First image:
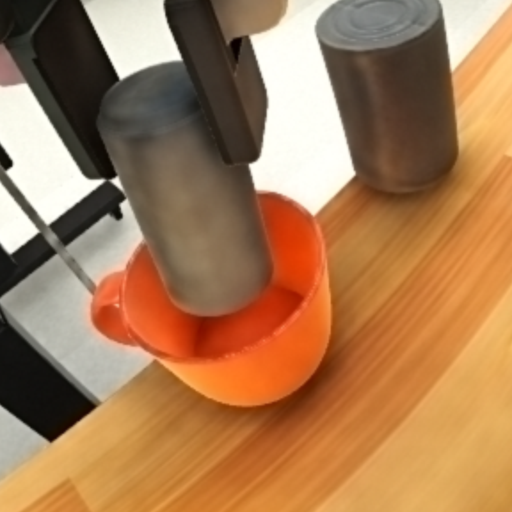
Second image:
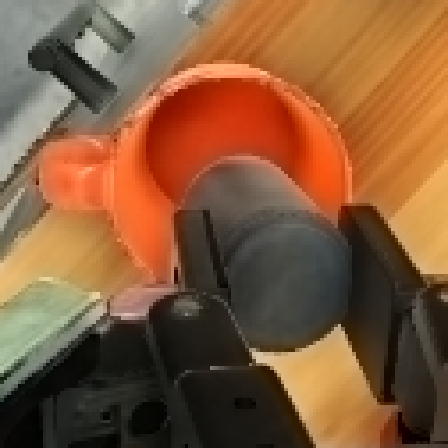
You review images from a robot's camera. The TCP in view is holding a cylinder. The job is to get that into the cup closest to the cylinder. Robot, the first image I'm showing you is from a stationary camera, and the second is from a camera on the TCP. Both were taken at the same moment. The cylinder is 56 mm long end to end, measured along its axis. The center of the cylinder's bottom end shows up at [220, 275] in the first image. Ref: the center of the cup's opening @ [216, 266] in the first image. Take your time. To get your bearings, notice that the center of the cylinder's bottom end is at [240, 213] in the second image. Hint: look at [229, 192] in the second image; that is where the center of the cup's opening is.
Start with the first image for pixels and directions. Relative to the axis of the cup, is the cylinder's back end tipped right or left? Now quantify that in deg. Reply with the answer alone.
Right, 7.0°
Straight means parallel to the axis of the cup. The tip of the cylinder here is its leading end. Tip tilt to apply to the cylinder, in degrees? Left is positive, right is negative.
-7.0°
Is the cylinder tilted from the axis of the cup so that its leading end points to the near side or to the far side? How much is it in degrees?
Near side, 2.7°
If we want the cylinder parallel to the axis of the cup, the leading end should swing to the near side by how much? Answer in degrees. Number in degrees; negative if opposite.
-2.7
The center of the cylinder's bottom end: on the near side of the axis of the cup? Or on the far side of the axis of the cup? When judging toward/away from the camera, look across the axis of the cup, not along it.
Near side
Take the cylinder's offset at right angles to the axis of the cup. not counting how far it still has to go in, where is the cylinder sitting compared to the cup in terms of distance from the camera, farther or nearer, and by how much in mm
nearer, 5.3 mm
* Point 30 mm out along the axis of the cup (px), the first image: [173, 187]
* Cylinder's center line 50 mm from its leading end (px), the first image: [162, 106]
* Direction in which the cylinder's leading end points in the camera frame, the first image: [0.31, 0.81, 0.50]
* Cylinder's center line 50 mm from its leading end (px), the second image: [281, 280]
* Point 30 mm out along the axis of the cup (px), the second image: [237, 239]
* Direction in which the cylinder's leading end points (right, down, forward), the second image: [-0.05, -0.16, 0.99]
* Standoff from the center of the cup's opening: 2.0 mm
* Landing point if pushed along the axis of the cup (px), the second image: [239, 211]
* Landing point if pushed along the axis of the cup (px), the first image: [222, 280]
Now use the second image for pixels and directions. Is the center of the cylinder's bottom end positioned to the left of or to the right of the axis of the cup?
Right
